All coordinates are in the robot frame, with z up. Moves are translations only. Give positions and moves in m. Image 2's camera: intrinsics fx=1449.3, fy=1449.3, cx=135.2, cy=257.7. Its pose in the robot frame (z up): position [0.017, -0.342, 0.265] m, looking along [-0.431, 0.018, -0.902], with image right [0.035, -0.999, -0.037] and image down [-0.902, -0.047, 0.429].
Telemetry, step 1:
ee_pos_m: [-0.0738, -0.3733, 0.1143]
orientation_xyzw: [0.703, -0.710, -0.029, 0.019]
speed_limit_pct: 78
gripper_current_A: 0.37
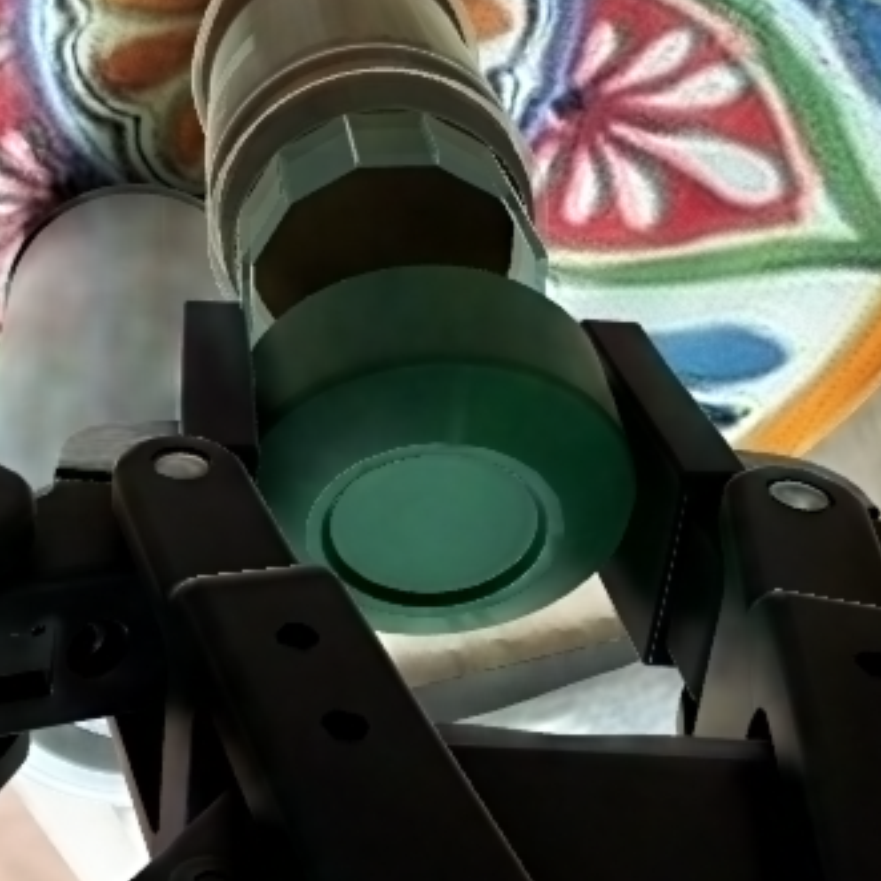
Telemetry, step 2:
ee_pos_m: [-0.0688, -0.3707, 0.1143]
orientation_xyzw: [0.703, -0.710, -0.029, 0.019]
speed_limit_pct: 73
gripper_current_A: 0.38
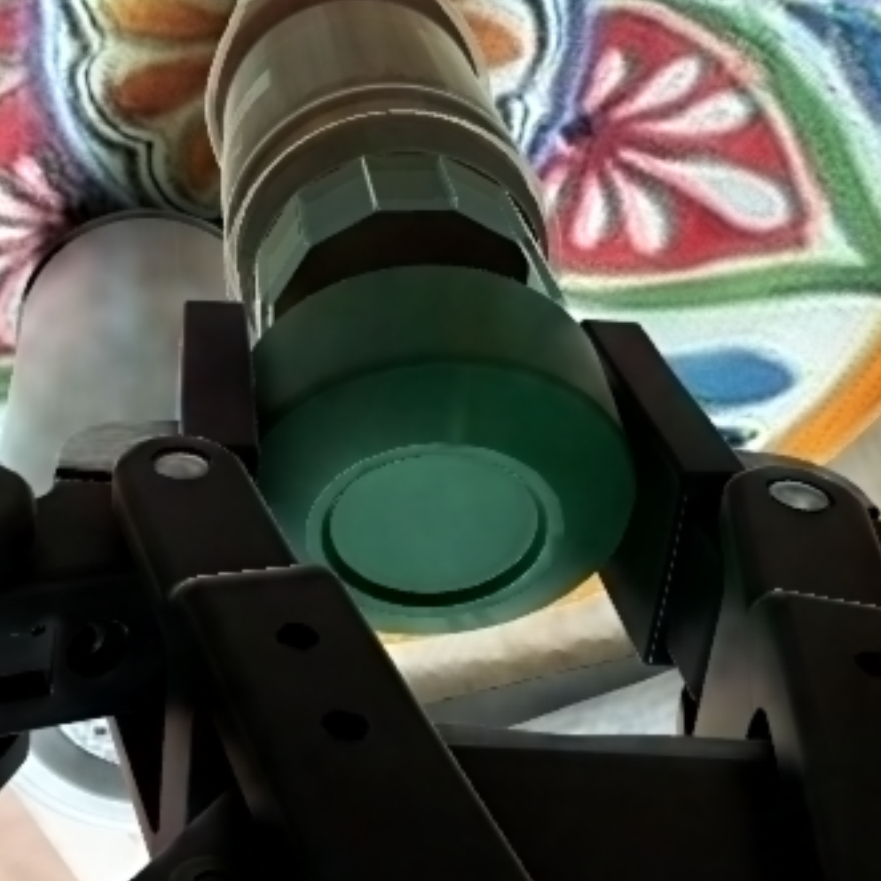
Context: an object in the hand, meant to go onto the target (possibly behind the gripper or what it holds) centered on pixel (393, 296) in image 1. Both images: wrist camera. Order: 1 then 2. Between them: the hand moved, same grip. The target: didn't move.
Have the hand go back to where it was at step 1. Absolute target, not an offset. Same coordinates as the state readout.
[-0.0738, -0.3733, 0.1143]

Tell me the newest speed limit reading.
73%
